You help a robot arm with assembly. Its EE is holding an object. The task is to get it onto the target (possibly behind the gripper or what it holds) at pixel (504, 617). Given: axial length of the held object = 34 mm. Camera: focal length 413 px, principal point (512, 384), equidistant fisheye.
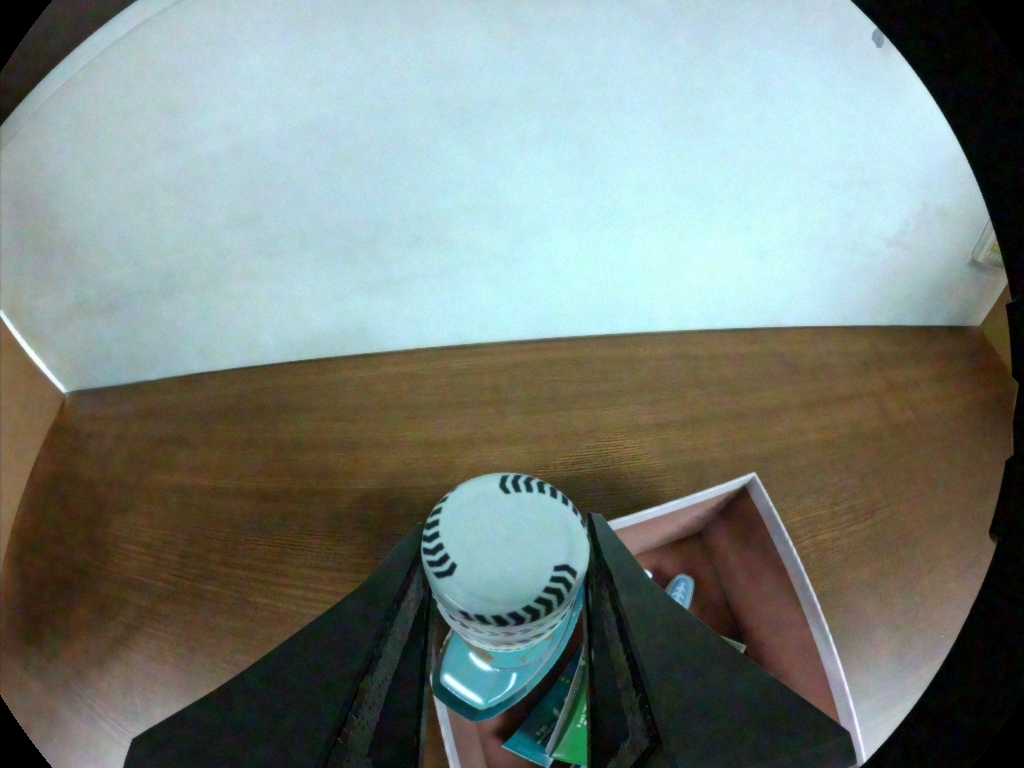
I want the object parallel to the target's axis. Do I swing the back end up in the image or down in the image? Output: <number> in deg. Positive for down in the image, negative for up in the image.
6
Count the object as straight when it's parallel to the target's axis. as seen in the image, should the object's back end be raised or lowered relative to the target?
it should be lowered.
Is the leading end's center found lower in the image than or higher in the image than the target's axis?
Higher
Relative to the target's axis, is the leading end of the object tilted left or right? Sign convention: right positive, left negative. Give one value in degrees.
-4
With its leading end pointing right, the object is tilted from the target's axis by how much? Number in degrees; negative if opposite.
-4
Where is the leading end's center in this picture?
(503, 590)
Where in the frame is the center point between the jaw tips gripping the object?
(508, 539)
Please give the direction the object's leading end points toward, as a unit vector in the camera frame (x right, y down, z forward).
[-0.03, 0.70, 0.72]
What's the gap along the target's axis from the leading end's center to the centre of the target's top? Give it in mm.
Can't tell exactly when looking along the axis: roughly 0 to 11 mm. A look from the side would help.
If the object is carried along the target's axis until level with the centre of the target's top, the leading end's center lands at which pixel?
(504, 594)
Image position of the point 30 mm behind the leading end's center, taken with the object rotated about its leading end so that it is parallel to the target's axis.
(493, 562)
